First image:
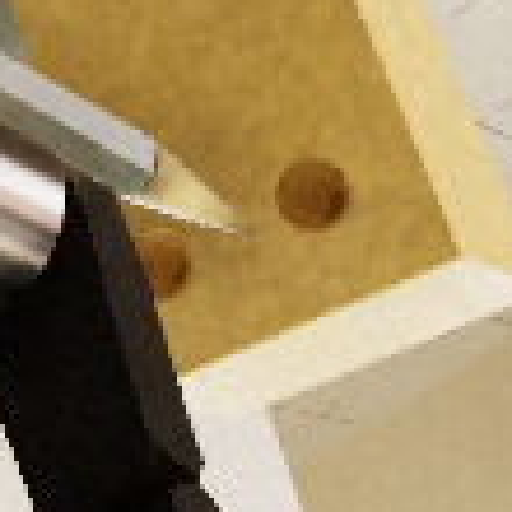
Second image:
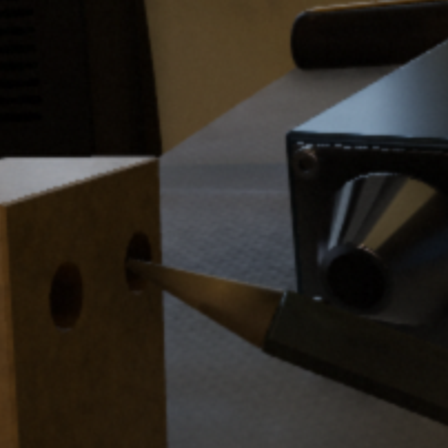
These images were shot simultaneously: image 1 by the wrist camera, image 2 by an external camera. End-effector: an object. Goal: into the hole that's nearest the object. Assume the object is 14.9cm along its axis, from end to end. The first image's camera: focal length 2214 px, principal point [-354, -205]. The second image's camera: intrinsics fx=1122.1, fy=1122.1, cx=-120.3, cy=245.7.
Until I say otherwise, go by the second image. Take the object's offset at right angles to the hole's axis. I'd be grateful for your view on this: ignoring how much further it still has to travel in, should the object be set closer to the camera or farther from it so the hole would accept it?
closer

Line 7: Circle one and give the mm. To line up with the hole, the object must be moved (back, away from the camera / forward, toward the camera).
Forward, toward the camera, 5.0 mm

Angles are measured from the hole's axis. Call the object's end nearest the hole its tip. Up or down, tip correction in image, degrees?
Down 18°

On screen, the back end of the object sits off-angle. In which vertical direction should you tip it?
Up

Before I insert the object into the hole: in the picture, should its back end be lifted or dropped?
Lifted

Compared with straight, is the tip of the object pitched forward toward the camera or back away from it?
The tip is pitched forward toward the camera.

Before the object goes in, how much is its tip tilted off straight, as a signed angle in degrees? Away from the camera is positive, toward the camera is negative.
-17°

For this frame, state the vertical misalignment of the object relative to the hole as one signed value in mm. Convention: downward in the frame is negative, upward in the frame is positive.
+4.1 mm
